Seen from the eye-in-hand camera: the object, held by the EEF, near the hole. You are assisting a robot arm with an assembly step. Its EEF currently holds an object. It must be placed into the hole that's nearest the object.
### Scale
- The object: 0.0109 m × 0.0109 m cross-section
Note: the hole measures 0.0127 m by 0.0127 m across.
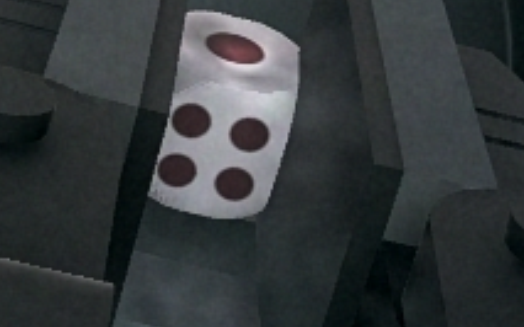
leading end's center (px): [197, 176]
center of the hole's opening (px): [189, 233]
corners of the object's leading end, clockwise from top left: [130, 121], [270, 155], [268, 235], [118, 199]
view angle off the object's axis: 59°
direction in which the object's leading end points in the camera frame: [-0.24, 0.86, 0.45]
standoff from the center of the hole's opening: 0.3 cm
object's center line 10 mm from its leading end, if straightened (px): [234, 48]
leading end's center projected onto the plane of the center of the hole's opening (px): [185, 217]
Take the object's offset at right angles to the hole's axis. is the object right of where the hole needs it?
no
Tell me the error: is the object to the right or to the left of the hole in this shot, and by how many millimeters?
To the left, 1 millimeter
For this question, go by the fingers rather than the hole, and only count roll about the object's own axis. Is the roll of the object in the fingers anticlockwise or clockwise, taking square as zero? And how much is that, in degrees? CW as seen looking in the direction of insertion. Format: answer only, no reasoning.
1° anticlockwise
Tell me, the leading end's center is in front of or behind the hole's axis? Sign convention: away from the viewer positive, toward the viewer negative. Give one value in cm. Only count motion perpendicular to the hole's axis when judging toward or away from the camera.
0.3
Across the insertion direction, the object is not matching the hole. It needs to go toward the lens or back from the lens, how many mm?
Toward the lens, 3 mm.
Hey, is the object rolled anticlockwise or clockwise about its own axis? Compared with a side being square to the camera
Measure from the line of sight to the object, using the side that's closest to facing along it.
anticlockwise
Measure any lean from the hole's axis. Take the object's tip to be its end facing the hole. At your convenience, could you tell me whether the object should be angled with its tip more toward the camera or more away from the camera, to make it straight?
Toward
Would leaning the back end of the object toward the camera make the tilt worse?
Yes
